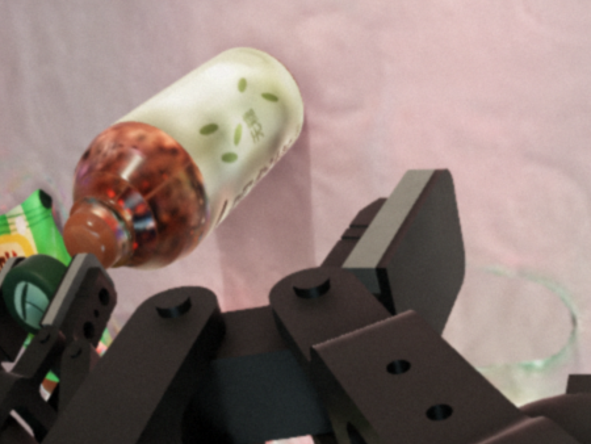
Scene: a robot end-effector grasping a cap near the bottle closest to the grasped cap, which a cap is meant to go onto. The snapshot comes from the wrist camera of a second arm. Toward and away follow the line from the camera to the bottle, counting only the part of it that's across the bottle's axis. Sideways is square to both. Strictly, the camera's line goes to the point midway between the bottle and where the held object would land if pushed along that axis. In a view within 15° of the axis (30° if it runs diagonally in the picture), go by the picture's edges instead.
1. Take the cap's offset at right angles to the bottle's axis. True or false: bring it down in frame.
False

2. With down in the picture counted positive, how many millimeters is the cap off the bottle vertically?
3.9 mm

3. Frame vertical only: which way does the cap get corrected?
Toward the top

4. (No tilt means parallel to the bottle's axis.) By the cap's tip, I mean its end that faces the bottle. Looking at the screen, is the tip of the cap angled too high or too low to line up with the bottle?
Too low

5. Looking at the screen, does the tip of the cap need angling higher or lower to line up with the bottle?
Higher

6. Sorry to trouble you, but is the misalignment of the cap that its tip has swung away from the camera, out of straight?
Yes

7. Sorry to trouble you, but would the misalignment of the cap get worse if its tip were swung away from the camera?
Yes
